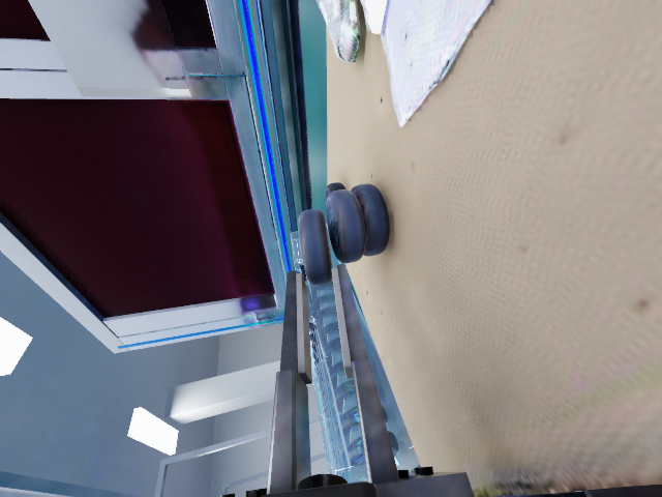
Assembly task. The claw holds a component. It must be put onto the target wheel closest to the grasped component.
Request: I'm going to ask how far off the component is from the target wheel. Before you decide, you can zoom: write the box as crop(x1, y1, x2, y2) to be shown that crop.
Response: crop(250, 190, 440, 380)
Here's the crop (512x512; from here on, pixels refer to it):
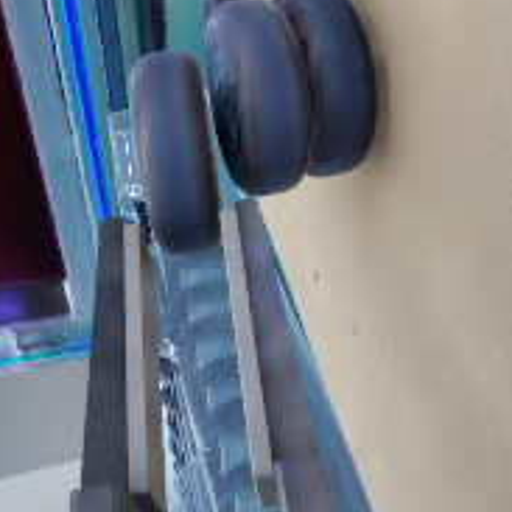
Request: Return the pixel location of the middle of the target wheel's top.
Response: [222, 103]
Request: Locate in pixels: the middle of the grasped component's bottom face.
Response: [213, 148]
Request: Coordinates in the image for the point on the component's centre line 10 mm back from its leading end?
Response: [167, 155]
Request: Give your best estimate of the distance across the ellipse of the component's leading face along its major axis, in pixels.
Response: 190
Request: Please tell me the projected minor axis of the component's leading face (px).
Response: 3
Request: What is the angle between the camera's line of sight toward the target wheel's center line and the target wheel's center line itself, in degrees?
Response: 79
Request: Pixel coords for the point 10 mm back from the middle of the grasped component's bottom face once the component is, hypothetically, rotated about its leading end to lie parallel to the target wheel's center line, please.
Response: [167, 156]
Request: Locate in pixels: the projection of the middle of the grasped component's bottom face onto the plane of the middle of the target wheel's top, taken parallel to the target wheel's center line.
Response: [232, 144]
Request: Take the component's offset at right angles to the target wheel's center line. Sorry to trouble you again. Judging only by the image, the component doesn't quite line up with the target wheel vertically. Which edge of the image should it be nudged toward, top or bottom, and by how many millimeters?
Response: Top, 9.3 mm
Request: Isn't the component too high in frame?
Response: No
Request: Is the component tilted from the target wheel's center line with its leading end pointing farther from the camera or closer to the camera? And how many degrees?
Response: 10° closer
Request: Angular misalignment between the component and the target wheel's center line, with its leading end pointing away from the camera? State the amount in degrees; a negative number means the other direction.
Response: -10
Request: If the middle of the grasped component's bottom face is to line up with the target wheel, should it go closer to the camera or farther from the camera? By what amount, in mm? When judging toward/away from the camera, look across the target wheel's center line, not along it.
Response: Unclear from this view: probably between 6.0 mm closer and 7.0 mm farther. A closer look or another angle would help.
